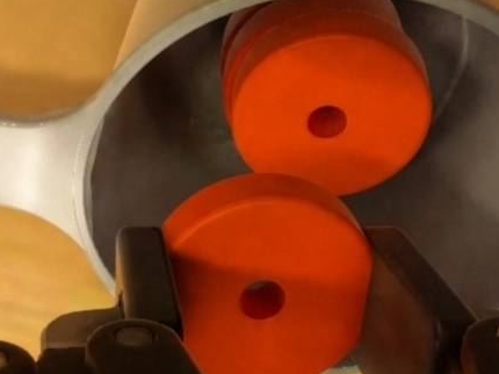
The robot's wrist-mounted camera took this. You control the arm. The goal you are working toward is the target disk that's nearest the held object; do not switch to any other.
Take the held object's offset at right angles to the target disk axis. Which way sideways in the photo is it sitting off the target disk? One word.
left
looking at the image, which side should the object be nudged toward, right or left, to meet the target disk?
right
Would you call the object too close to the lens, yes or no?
No
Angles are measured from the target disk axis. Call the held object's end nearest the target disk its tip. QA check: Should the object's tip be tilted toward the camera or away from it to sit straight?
The tip should be tilted 12° toward the camera.
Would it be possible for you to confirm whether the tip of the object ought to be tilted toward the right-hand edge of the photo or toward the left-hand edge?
It ought to be tilted toward the right-hand edge.
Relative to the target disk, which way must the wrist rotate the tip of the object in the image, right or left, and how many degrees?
Right, 11 degrees
